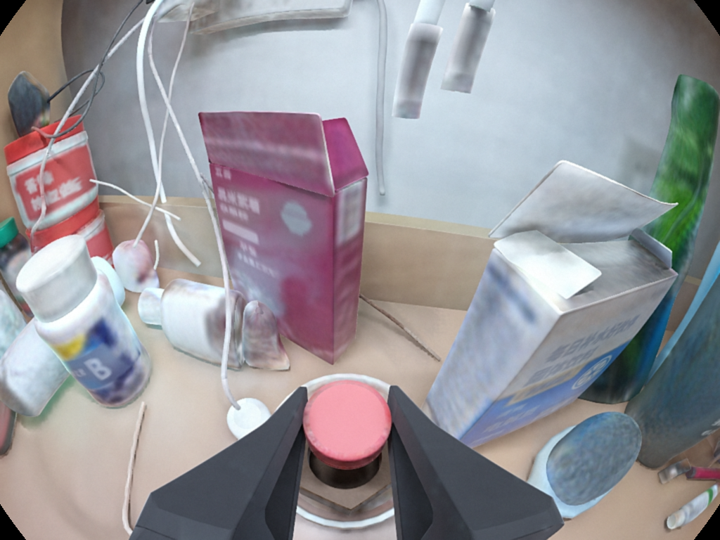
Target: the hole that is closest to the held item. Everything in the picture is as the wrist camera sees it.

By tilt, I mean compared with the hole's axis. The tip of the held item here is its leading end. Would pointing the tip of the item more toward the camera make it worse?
No

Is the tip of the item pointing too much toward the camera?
No

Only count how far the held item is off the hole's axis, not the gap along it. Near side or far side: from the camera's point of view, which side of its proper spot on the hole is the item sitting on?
Far side

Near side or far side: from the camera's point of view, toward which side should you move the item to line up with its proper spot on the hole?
Near side

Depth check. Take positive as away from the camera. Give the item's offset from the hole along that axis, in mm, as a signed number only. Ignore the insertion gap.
+1.6
